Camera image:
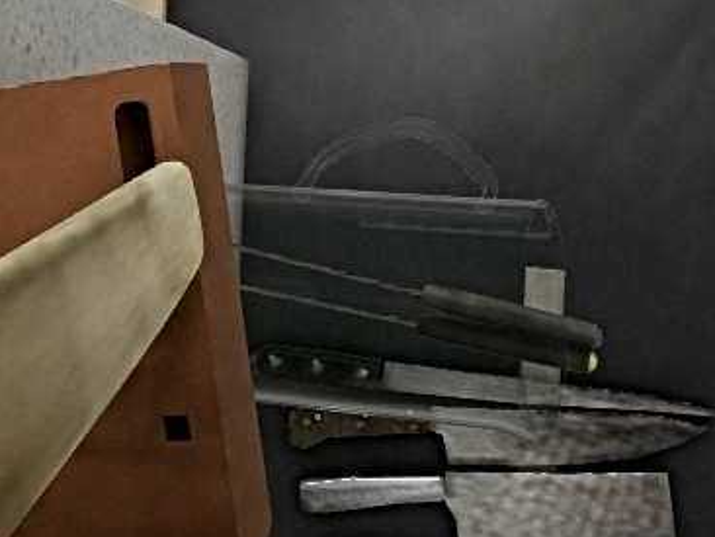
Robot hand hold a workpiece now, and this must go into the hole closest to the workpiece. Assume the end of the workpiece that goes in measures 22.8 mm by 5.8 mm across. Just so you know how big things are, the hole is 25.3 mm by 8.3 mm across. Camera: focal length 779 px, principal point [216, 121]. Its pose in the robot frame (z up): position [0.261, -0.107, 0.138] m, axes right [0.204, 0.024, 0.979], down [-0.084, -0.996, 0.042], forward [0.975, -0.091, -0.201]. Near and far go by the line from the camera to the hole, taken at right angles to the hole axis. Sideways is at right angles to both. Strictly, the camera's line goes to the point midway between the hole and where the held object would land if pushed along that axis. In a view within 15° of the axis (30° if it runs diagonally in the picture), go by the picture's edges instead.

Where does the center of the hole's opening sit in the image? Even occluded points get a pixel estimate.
[137, 156]
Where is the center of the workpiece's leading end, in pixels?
[187, 207]
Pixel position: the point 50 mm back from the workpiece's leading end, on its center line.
[108, 283]
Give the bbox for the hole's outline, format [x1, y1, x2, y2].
[114, 101, 160, 210]
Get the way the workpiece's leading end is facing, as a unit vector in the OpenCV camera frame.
[0.19, -0.11, 0.98]
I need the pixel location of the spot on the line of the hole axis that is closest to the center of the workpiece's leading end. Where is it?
[114, 164]
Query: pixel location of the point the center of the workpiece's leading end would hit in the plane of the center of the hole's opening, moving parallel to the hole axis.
[204, 195]
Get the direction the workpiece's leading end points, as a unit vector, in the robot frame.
[1.00, 0.03, -0.01]
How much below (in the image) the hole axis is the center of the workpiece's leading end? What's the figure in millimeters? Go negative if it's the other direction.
14.9
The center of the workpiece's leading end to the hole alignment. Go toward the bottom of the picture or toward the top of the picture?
up
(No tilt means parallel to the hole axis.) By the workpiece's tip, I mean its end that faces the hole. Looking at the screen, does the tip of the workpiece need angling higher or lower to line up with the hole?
Lower
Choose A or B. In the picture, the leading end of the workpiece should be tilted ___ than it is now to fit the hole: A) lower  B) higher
A
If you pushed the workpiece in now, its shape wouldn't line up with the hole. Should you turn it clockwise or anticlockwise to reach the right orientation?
Turn it clockwise.
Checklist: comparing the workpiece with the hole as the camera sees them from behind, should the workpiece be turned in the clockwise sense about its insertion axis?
Yes
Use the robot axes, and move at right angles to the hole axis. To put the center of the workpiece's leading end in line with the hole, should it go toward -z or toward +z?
-z
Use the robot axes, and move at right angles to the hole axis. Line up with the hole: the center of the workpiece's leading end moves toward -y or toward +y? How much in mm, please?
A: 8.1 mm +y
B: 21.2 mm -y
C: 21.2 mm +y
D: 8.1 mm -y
A
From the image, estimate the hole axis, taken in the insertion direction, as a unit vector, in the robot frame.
[1.00, -0.02, 0.00]
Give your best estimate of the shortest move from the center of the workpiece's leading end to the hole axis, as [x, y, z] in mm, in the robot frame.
[0.2, 8.1, -16.1]
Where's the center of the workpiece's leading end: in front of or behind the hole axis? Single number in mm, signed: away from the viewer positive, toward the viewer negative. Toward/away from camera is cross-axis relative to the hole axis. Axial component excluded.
-10.1
